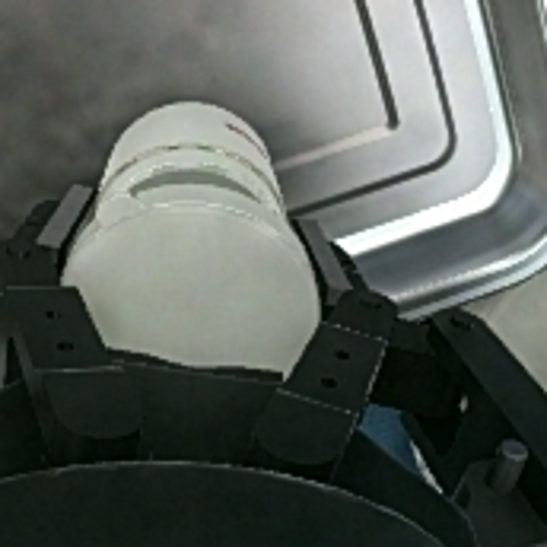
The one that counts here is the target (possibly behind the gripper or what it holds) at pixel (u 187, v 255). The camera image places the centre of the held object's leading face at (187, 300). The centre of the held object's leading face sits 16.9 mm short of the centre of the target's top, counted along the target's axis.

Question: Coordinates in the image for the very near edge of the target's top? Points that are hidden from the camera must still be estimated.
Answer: (189, 161)
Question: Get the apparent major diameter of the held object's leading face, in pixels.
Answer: 252 px
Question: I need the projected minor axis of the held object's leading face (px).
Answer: 216 px
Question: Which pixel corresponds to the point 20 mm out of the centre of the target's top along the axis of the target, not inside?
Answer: (186, 299)
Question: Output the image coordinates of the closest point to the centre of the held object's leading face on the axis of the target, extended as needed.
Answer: (186, 292)
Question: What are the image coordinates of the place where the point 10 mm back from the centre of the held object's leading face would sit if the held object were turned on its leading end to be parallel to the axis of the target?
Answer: (187, 325)
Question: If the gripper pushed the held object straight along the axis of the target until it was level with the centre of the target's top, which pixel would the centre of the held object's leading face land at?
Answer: (188, 262)
